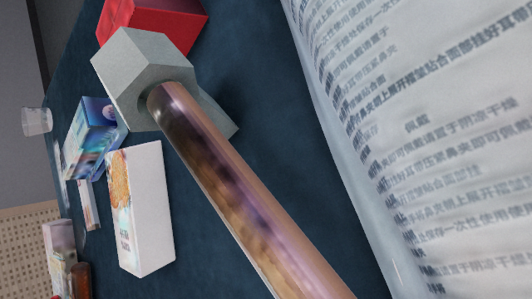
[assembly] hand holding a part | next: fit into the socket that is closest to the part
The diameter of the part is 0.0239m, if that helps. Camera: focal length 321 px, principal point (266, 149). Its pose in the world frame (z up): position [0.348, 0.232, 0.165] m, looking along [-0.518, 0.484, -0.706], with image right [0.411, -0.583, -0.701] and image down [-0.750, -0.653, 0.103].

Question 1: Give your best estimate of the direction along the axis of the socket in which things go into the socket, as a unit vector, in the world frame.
[0.00, 1.00, 0.00]

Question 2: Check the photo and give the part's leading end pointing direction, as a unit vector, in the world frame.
[-0.01, 1.00, -0.01]

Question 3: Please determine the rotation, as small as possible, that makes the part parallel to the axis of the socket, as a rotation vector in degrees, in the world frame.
[1, 0, -1]

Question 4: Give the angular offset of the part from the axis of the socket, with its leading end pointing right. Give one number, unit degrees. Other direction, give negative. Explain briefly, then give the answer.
Leading end at (166, 98)
50 mm back along its center line: (209, 156)
If it were straight, that would be at (210, 156)
The difference has a component of 0.4 px left
At about 2.06 px/mm, that's 0.4 / 2.06 = 0.2 mm
Its rear end leans asin(0.2 / 50) = 0° that way
=> 0

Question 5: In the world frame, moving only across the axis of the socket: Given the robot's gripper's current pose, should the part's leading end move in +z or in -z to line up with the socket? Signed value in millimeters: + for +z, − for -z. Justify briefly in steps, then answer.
Move right ≈ -2.5 mm, along [0.69, 0.00, -0.73]
Move away from the camera ≈ -0.2 mm, along [-0.73, 0.00, -0.69]
z: -2.5 × -0.73 + -0.2 × -0.69 = 2.0 mm
=> 2.0

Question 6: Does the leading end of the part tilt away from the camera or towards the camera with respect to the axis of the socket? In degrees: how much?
1° away

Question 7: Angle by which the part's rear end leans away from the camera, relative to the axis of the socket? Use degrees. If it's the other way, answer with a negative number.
-1

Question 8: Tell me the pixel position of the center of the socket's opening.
(162, 100)

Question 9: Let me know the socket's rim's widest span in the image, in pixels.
51

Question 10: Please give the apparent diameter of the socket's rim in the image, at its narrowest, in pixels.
38

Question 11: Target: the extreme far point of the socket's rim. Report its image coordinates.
(173, 114)

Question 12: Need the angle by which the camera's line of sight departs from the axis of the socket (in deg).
43

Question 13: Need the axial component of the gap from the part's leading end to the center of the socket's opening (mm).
0.4
